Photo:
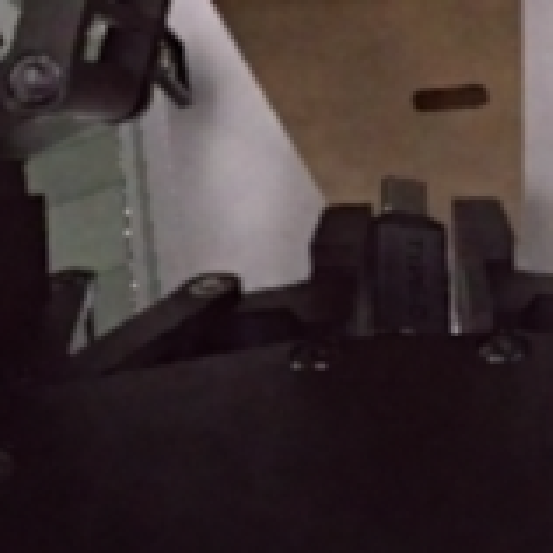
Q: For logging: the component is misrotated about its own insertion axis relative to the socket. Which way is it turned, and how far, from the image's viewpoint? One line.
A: clockwise 31.7 degrees

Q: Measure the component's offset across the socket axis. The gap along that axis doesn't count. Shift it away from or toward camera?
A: Away

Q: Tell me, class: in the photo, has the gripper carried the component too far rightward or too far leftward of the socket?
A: It has carried it too far leftward.
